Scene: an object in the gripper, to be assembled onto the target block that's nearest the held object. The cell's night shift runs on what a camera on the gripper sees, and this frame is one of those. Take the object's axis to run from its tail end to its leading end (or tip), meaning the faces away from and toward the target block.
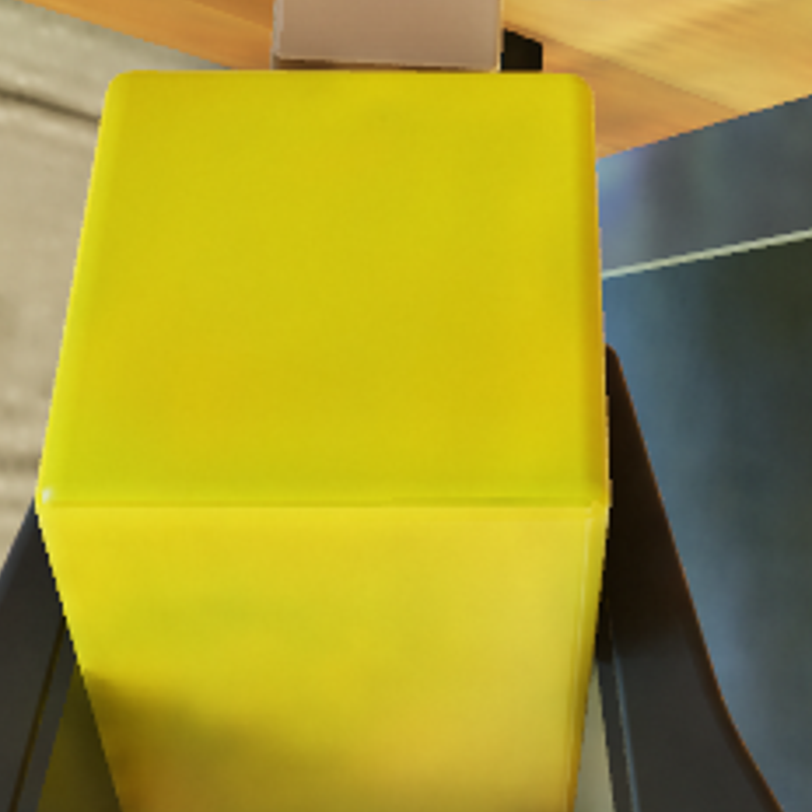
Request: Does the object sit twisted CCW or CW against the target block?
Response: It sits twisted 4° CCW.
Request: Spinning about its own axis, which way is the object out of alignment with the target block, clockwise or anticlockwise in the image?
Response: It's out anticlockwise.
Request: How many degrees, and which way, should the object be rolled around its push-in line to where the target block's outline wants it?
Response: 4° clockwise.
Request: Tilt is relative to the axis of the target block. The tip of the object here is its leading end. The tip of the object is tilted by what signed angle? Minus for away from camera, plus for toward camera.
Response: -19°
